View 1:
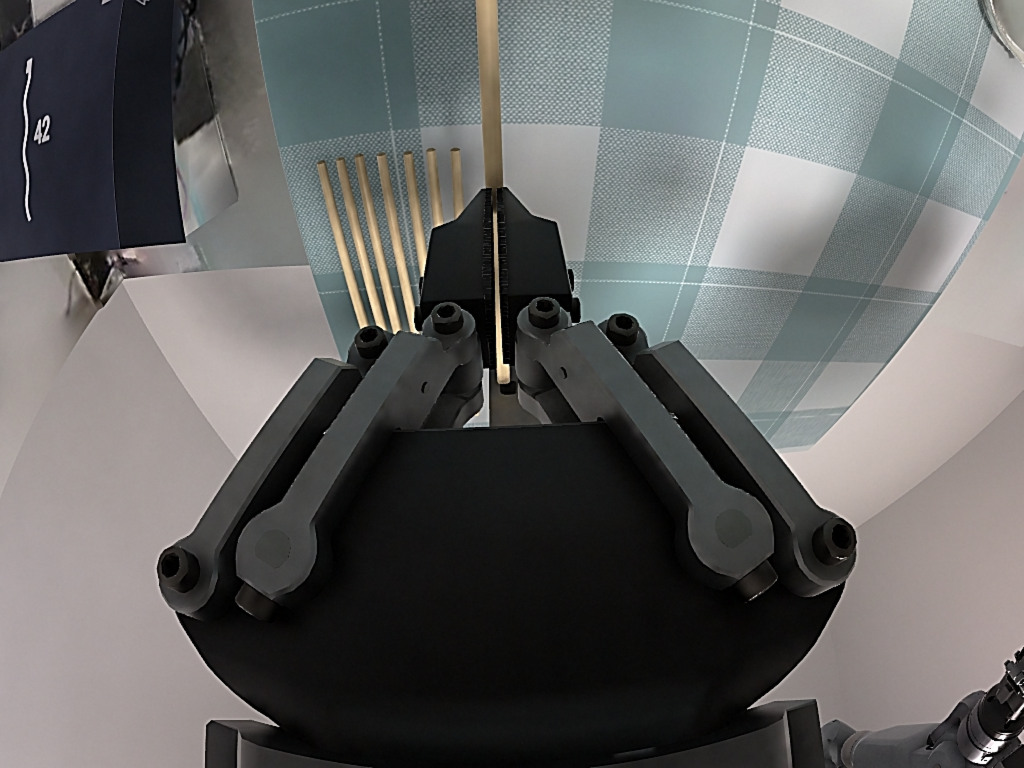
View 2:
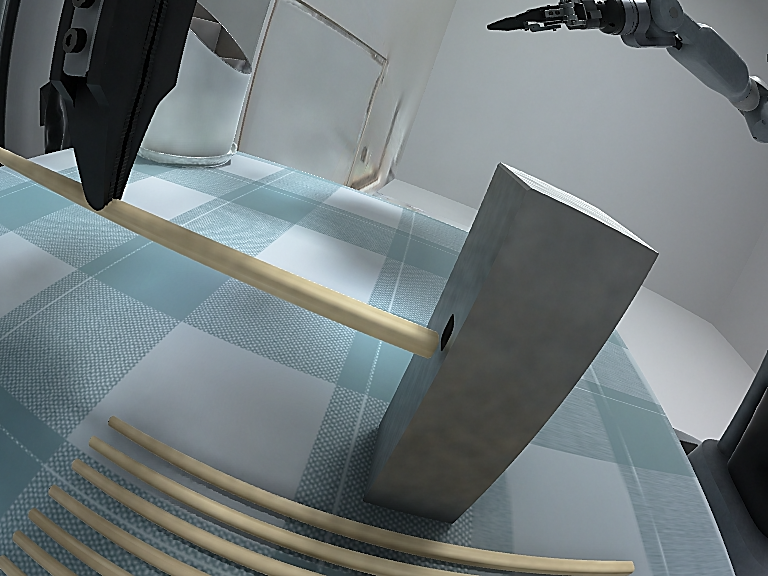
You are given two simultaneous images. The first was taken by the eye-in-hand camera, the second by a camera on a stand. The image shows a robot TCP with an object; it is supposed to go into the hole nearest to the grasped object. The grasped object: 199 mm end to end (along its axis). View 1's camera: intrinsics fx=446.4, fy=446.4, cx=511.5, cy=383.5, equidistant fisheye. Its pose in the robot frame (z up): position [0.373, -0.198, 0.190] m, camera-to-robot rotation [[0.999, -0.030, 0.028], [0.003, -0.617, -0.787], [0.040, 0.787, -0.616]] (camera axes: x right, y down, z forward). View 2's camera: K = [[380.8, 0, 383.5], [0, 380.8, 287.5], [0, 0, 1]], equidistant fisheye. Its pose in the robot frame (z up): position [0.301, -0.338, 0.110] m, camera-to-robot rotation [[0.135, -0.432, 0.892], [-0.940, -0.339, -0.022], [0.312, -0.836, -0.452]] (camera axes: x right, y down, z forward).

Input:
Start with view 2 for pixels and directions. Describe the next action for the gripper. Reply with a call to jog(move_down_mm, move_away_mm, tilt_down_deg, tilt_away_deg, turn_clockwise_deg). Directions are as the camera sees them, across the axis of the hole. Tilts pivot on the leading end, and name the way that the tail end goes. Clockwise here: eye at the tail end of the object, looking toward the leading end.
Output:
jog(-4.0, 0.1, 2, 3, 0)
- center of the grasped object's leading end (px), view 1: (503, 379)
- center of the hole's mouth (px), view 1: (508, 387)
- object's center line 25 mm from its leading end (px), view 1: (501, 344)
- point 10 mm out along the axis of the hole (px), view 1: (508, 373)
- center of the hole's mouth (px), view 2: (447, 332)
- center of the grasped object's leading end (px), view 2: (434, 346)
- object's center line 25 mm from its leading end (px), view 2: (334, 305)
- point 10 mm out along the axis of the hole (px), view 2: (407, 318)
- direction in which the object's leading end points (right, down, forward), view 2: [0.92, 0.38, 0.07]
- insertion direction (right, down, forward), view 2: [0.94, 0.34, 0.02]
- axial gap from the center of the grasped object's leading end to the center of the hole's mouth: 1.8 mm
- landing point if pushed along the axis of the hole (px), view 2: (441, 348)
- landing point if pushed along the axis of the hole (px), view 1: (503, 381)
